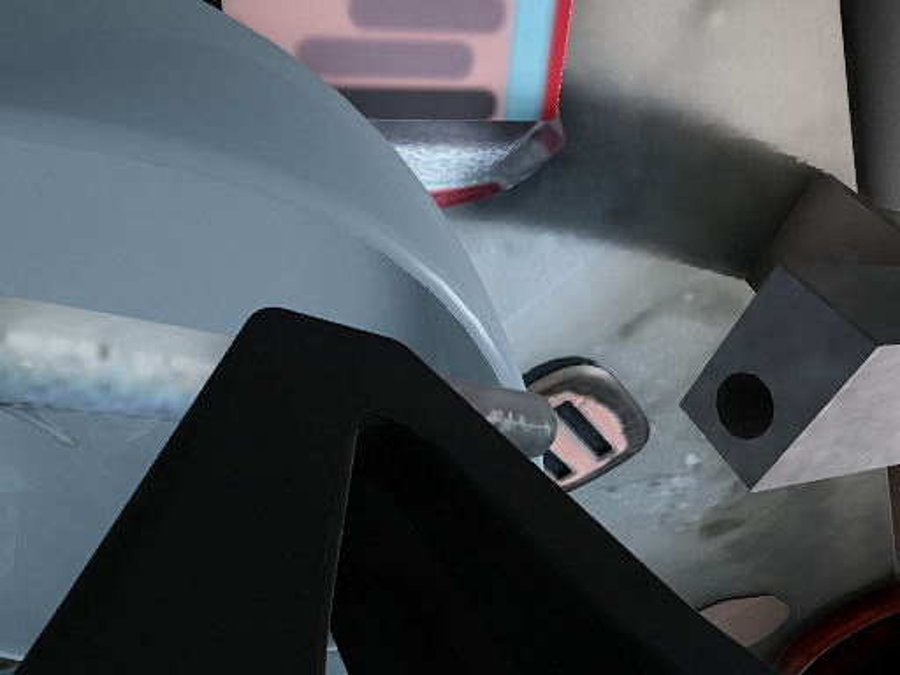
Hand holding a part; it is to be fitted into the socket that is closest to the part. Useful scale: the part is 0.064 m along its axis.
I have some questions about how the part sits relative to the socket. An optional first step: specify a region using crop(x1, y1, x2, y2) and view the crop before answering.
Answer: crop(420, 120, 900, 600)
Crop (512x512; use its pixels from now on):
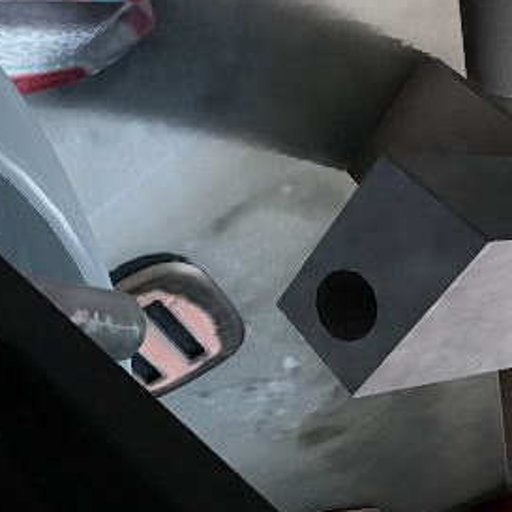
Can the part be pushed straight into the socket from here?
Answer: Not yet. Tilt the part's back end 9.7° down in the image and 11.1° away from the camera, pivoting on its leading end. Then push it straight in.
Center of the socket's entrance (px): [345, 305]
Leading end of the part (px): [128, 327]
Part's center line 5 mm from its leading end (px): [94, 323]
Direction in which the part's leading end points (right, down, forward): [0.78, 0.18, 0.59]
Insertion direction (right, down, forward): [0.88, -0.02, 0.47]
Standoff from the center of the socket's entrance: 34 mm
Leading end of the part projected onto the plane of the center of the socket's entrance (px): [344, 305]
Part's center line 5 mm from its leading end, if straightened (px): [89, 332]
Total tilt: 14.7°
